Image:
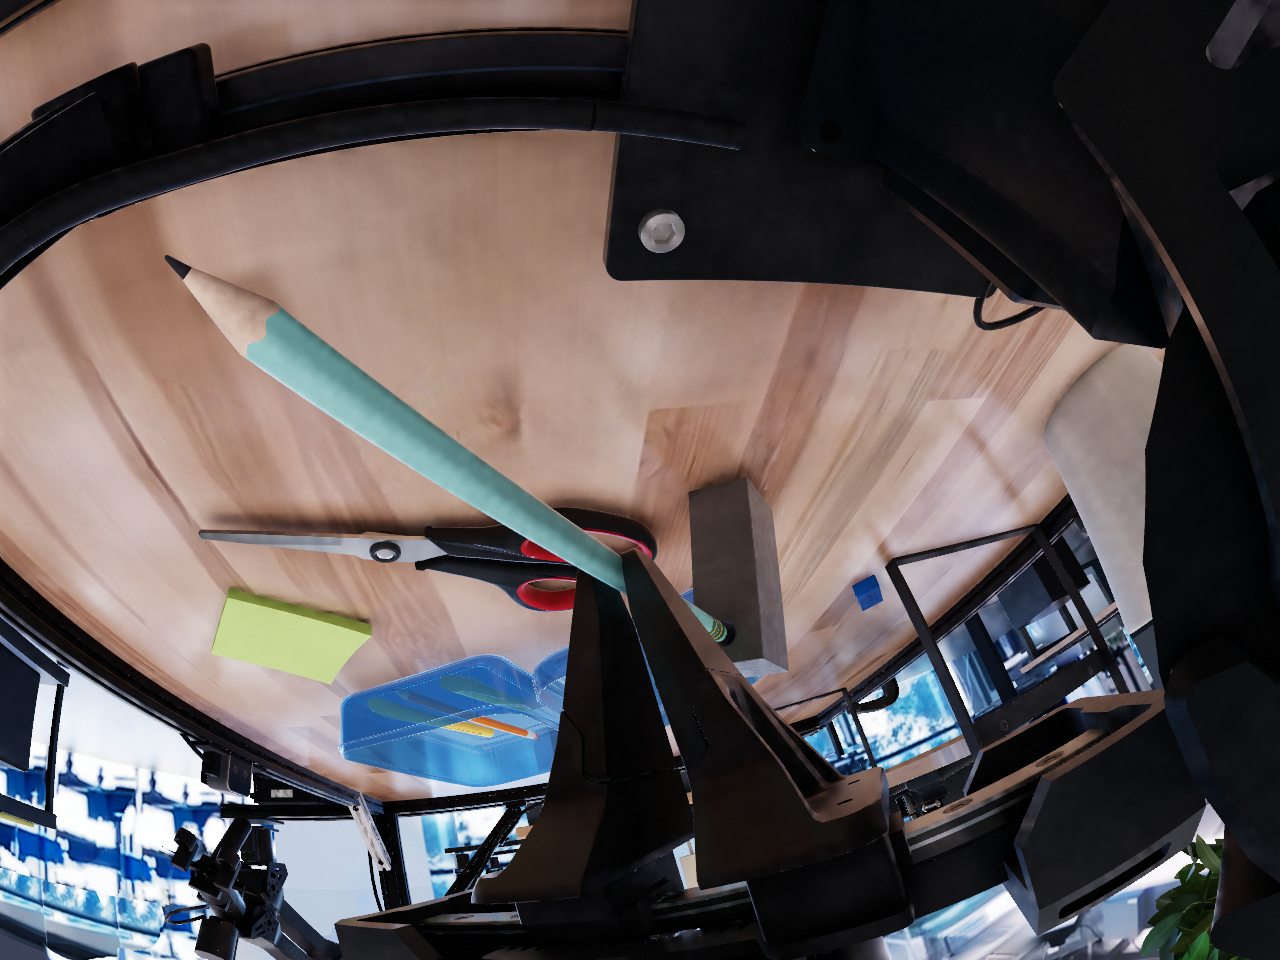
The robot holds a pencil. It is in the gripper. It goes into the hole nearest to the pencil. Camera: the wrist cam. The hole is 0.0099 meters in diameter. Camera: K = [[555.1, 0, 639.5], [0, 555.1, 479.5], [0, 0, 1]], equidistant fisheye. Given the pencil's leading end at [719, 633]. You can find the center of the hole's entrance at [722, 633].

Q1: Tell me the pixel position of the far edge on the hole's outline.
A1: [712, 627]
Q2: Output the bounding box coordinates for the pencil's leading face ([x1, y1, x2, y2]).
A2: [710, 624, 727, 642]
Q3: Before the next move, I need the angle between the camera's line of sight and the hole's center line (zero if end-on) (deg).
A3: 24
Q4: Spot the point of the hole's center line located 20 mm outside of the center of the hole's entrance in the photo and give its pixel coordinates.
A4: [701, 621]
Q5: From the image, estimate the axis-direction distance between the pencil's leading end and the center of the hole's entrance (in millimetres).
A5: 1.8
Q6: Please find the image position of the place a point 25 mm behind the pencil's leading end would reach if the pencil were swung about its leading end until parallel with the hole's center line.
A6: [691, 618]
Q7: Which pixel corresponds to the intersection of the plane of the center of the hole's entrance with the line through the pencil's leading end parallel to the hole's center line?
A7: [721, 634]
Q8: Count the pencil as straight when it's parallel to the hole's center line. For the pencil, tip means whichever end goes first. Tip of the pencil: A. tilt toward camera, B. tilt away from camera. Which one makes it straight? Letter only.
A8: A
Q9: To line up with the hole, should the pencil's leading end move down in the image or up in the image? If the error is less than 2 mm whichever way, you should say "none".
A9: none
